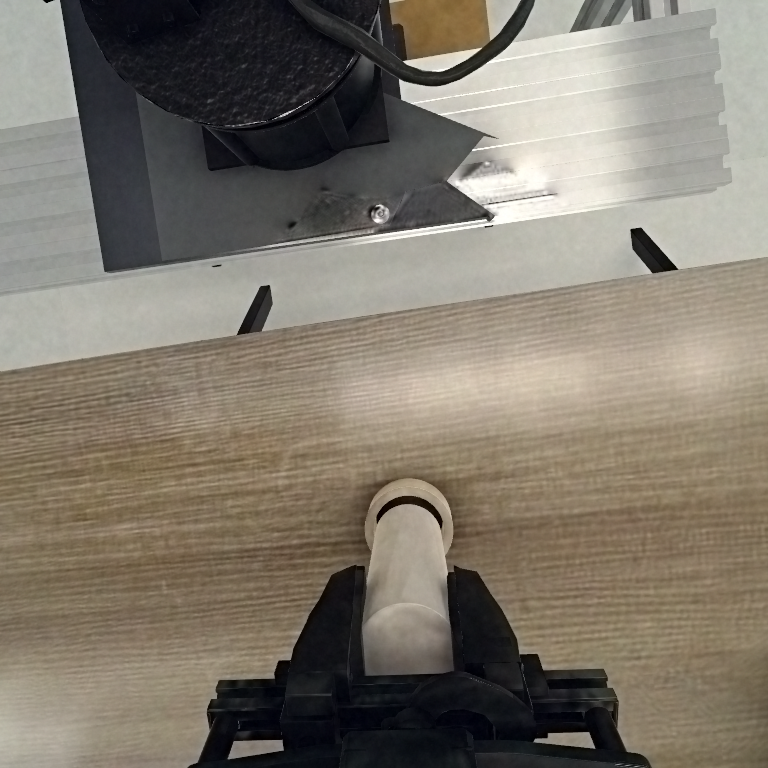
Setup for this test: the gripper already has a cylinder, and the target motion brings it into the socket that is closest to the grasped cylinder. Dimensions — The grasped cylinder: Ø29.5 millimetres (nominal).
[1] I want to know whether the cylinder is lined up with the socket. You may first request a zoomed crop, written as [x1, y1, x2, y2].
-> [280, 460, 520, 700]
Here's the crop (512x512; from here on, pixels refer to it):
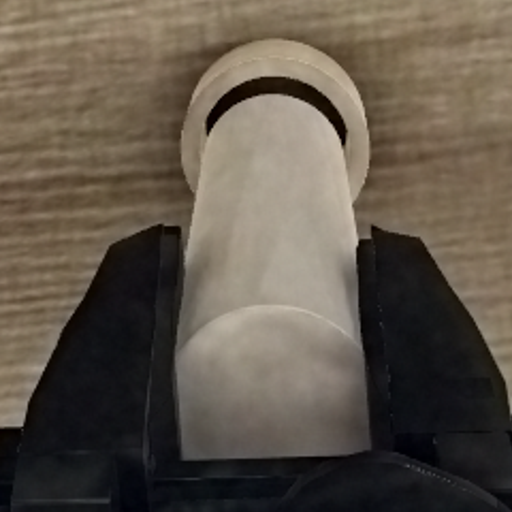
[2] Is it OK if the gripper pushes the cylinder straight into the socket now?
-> Yes. It's lined up and straight, so guide it straight in.
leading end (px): x=273, y=162
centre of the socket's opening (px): x=274, y=150
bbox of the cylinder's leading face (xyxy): [203, 93, 344, 230]
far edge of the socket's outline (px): x=270, y=223
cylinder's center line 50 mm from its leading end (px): x=273, y=269
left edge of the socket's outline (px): x=199, y=144
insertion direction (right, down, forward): [0.06, -0.08, 0.99]
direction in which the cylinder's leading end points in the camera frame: [0.05, -0.08, 1.00]
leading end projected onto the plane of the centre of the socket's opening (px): x=274, y=149
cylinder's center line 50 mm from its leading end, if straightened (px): x=267, y=268
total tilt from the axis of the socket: 1.1 deg
